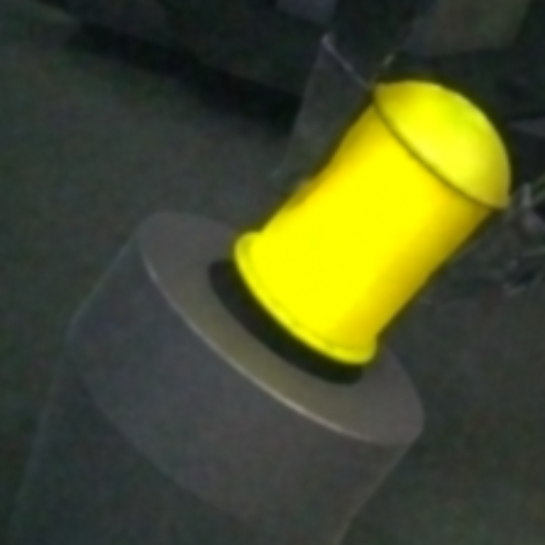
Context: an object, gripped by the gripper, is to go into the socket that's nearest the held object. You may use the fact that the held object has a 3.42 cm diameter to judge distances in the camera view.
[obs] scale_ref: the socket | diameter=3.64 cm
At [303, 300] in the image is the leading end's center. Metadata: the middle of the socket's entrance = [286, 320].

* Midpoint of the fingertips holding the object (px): [351, 249]
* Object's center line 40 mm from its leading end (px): [438, 149]
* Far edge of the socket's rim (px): [304, 297]
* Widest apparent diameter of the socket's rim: 189 px
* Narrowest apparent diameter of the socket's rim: 63 px
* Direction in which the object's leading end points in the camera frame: [-0.64, 0.72, 0.26]
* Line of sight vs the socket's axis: 71°
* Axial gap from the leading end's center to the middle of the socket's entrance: 5.5 mm
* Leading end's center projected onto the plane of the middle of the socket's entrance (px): [287, 321]
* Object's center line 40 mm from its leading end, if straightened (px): [428, 137]
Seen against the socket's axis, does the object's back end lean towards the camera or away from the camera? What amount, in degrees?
Towards, 4°
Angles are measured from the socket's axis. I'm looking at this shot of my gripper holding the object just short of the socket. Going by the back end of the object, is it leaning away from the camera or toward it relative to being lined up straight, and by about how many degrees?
Toward the camera, 4°
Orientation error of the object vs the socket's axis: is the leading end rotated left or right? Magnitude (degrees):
Left, 4°
